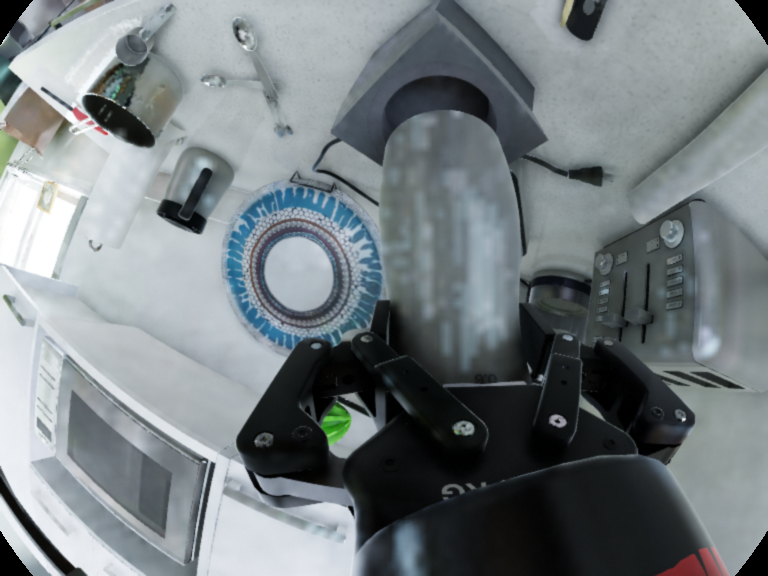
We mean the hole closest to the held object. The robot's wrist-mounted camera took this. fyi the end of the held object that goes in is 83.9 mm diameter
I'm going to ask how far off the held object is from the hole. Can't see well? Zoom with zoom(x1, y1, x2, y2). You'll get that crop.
zoom(270, 0, 710, 440)
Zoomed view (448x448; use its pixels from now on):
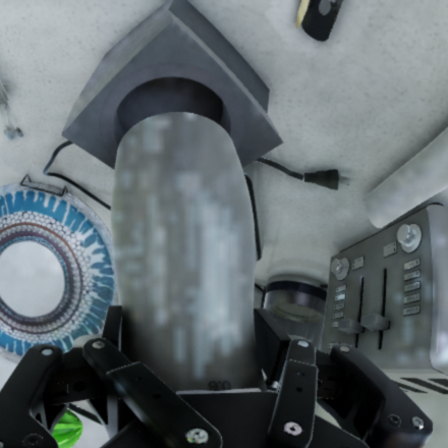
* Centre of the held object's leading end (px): [175, 154]
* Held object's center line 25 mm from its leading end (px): [178, 181]
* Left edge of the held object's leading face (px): [120, 159]
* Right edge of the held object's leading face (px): [232, 151]
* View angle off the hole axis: 31°
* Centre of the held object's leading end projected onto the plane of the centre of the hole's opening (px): [173, 136]
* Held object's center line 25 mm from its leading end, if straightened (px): [178, 176]
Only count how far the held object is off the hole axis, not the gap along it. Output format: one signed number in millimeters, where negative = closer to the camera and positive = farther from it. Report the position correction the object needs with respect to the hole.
-6.1
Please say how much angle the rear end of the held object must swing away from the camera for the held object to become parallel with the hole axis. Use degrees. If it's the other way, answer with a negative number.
-11
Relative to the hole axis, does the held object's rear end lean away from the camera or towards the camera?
Away
